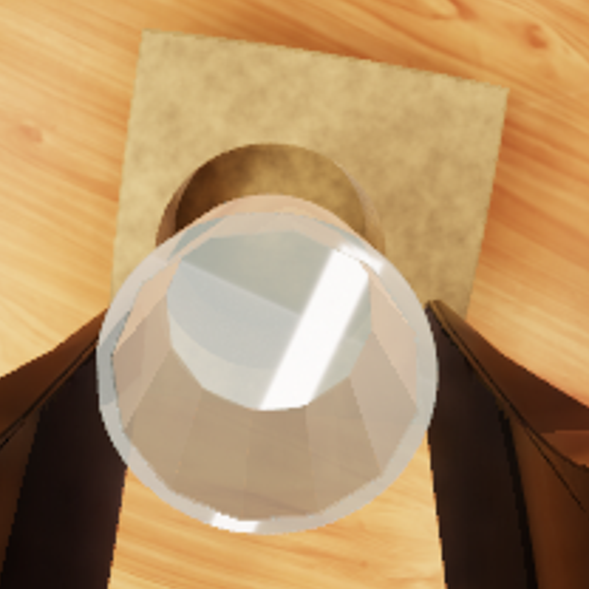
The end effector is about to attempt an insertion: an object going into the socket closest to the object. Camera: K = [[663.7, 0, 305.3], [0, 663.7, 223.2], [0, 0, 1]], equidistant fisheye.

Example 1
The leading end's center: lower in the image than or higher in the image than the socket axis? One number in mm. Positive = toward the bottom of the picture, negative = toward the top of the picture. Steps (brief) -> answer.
Leading end at [269, 306], socket at [270, 260]
Gap along the axis ≈ 5.1 mm
Pushed straight in, it lands at [269, 300]
Its miss has a component of 40.5 px toward the bottom of the picture
Scale that way ≈ 3.55 px/mm
Offset = 40.5 / 3.55 = 11.4 mm
Answer: 11.4

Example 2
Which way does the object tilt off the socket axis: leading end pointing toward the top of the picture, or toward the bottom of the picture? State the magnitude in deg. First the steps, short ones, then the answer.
Leading end at [269, 306]
50 mm back along its center line: [267, 360]
If it were straight, that would be at [270, 378]
The difference has a component of 18.1 px toward the top of the picture
At about 4.73 px/mm, that's 18.1 / 4.73 = 3.8 mm
Its rear end leans asin(3.8 / 50) = 4° that way, so its leading end points toward the bottom of the picture
Answer: Down, 4 degrees

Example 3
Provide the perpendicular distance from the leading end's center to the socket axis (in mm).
11.4 mm
